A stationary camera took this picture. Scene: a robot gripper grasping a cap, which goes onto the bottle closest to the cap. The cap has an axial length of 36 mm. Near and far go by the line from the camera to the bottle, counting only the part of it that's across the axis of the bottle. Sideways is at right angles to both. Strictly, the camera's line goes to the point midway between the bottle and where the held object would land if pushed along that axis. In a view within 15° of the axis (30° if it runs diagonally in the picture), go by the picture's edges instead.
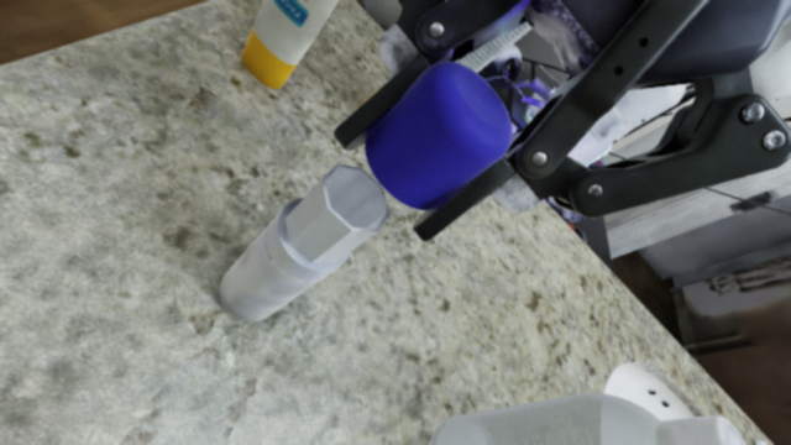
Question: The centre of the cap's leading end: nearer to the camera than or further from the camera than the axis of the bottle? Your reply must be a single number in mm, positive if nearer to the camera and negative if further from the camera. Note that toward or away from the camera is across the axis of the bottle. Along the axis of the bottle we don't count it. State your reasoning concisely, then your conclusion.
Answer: Leading end at (407, 165), bottle at (357, 197)
Gap along the axis ≈ 21.3 mm
Pushed straight on, it lands at (373, 194)
Its miss has a component of 14.2 px further from the camera
Scale that way ≈ 1.77 px/mm
Offset = 14.2 / 1.77 = 8.0 mm
Answer: -8.0
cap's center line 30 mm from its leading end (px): (467, 111)
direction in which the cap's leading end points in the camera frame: [-0.59, 0.45, 0.67]
